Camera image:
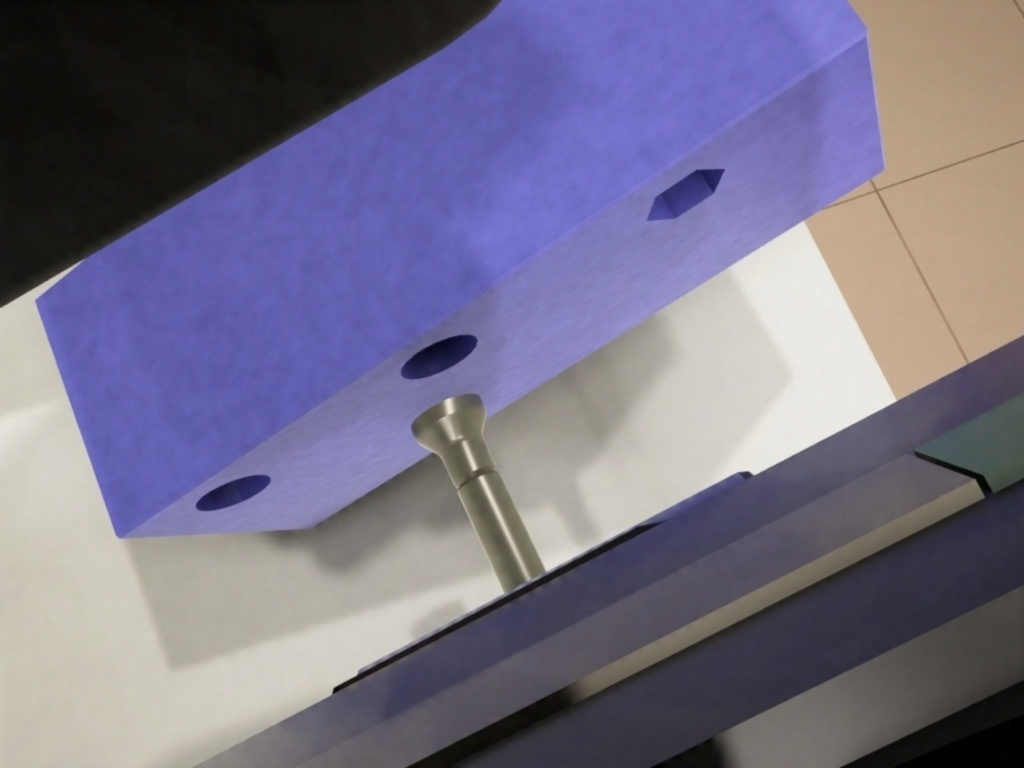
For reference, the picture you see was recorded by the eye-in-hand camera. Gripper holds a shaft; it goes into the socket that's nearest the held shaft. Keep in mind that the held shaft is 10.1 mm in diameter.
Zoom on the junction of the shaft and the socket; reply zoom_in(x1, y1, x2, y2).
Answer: zoom_in(220, 250, 620, 650)
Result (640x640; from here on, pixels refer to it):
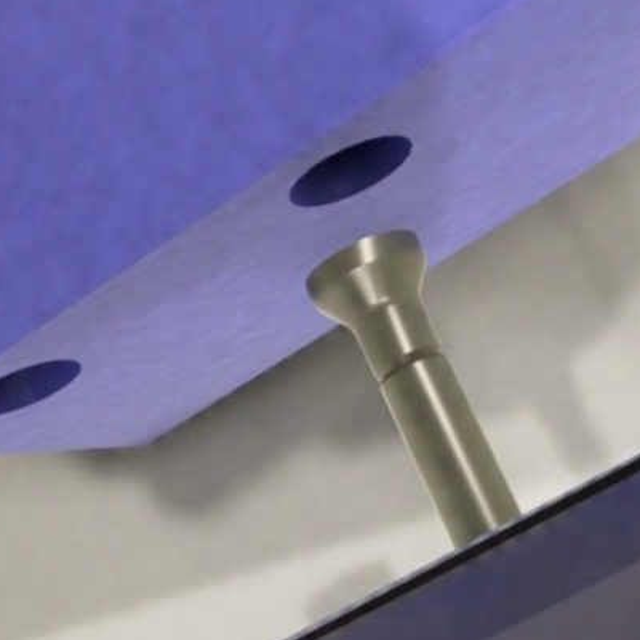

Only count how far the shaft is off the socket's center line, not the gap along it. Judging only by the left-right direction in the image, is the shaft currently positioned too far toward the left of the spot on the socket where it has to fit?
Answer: Yes

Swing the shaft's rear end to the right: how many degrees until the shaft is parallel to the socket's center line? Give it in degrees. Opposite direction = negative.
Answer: 0.3

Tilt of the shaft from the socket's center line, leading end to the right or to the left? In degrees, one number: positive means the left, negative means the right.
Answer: -0.3

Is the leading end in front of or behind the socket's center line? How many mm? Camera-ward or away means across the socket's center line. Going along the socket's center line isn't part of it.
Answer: 0.3 mm in front

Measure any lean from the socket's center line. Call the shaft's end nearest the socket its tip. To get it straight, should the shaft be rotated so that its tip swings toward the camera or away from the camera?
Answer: Toward the camera

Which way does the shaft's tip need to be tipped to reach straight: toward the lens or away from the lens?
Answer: Toward the lens, by 1.5°.

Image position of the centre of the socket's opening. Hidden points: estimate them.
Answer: (351, 172)

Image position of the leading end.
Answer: (359, 256)

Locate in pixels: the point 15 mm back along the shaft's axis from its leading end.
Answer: (434, 417)

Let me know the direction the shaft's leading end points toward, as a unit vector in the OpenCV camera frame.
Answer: [-0.43, -0.85, 0.32]

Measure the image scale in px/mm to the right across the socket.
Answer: 11.8

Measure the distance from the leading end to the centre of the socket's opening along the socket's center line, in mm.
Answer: 7.2

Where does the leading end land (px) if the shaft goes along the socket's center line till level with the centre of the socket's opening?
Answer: (324, 183)
